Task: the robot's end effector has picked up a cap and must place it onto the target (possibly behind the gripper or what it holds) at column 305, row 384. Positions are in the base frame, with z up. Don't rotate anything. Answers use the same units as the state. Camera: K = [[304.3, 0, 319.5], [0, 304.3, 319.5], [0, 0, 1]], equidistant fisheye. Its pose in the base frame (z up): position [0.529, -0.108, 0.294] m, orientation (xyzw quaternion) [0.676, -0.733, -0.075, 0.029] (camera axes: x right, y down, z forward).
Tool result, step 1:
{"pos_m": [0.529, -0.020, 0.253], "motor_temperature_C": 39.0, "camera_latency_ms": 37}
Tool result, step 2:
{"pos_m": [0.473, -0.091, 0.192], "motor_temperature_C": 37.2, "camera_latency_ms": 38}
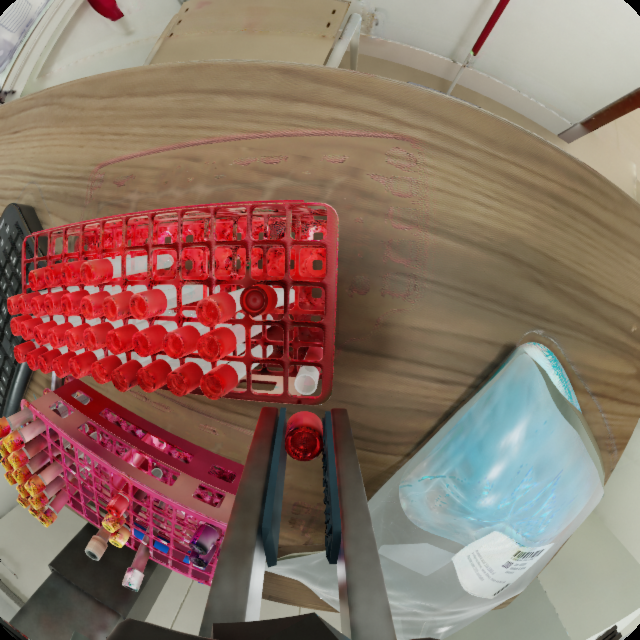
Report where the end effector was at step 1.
[0.529, -0.020, 0.253]

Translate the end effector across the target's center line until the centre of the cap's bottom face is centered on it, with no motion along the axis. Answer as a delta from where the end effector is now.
[0.007, 0.002, 0.000]

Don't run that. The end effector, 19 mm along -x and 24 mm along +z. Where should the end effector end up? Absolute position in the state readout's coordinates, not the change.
[0.454, -0.091, 0.216]
